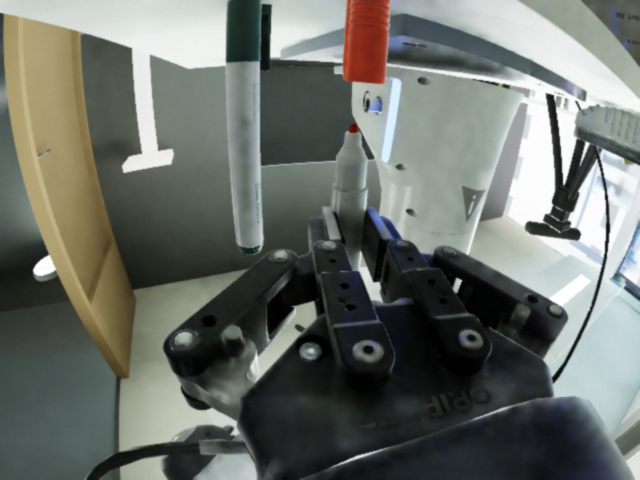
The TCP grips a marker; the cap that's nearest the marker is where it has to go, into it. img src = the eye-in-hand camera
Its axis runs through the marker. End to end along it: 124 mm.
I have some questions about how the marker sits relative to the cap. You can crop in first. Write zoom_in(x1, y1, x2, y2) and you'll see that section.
zoom_in(280, 50, 410, 180)
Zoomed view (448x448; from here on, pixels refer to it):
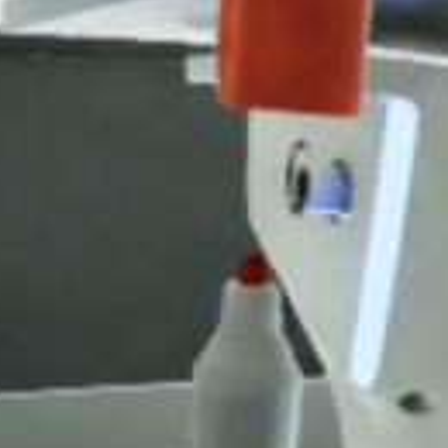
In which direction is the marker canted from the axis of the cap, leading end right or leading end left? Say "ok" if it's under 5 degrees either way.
ok
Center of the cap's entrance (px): [293, 111]
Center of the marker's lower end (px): [254, 254]
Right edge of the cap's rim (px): [353, 116]
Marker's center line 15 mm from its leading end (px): [248, 363]
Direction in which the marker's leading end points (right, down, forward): [0.02, -0.85, -0.53]
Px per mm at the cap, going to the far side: 0.1
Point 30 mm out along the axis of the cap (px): [277, 342]
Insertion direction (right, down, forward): [0.03, -0.86, -0.51]
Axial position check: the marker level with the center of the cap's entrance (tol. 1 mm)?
No
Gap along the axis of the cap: 19.2 mm
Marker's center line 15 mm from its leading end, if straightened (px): [247, 364]
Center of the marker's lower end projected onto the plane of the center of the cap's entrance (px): [263, 108]
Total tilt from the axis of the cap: 2 degrees
